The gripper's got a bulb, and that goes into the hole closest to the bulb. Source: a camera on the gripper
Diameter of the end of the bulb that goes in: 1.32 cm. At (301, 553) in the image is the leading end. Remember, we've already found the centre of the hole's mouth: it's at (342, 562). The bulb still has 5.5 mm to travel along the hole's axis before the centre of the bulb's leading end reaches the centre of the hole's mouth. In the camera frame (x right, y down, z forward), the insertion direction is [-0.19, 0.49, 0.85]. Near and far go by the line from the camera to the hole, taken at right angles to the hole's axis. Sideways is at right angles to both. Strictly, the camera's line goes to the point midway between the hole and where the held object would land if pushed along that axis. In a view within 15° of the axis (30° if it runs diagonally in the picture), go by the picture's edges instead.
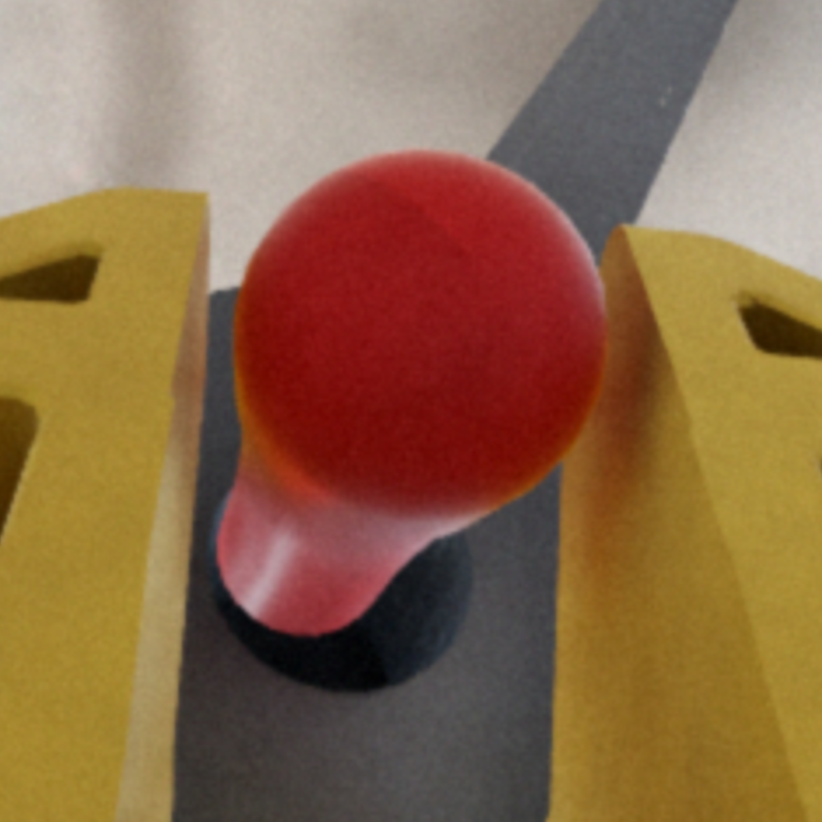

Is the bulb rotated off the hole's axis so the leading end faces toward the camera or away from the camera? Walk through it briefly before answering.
If it were straight, the bulb would be seen about 26° from end-on
It's seen about 18° from end-on
Its tail end leans 26 - 18 = 8° toward the camera, so its leading end points away from the camera
=> Away

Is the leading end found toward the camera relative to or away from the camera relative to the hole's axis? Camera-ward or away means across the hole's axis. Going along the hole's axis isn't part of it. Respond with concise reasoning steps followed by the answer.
Leading end at (301, 553), hole at (342, 562)
Gap along the axis ≈ 5.5 mm
Pushed straight in, it lands at (286, 588)
Its miss has a component of 46.5 px toward the camera
Scale that way ≈ 14.2 px/mm
Offset = 46.5 / 14.2 = 3.3 mm
=> Toward

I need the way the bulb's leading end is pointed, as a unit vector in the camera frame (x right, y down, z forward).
[-0.17, 0.36, 0.92]

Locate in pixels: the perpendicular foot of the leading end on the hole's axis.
(359, 526)
